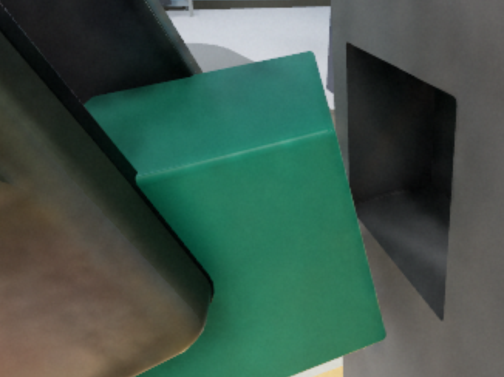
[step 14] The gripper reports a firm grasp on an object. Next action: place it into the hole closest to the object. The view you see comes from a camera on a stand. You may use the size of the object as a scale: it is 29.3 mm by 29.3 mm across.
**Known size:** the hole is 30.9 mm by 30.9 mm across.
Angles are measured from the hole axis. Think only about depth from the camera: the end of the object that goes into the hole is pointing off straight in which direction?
Toward the camera
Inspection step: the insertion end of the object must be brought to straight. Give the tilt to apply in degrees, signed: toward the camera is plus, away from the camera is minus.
-18.3°
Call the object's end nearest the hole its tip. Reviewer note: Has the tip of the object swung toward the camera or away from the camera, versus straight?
The tip has swung 18.3° toward the camera.
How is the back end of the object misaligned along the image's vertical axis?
Tilted down
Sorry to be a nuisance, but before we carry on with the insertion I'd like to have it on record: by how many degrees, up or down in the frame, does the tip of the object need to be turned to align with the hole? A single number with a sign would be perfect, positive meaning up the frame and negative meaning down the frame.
-1.8°
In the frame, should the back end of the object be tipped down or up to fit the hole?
up
